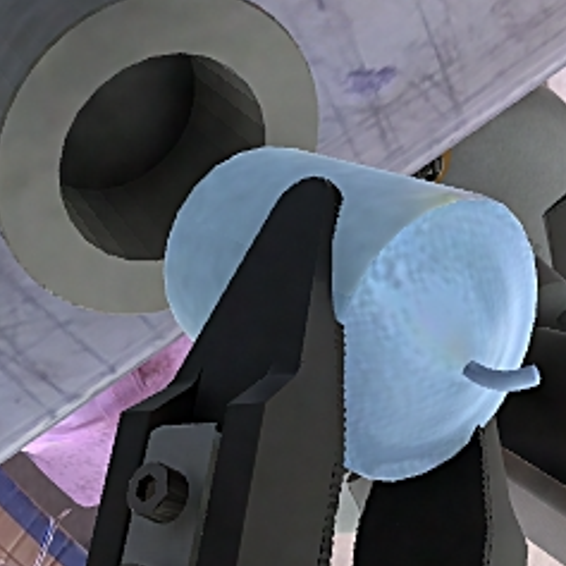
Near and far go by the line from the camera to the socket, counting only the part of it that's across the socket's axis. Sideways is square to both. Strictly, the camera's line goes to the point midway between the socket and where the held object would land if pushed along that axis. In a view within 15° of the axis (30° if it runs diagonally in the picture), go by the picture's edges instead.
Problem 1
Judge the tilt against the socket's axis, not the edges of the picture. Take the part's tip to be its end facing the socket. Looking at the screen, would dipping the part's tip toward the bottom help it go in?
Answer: No
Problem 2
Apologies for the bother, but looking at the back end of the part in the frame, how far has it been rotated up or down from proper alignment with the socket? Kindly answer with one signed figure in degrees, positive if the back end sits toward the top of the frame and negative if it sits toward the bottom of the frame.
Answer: +11.3°
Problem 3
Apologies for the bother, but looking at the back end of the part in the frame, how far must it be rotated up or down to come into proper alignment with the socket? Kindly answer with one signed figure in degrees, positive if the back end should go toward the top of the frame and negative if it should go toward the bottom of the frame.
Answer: -11.3°
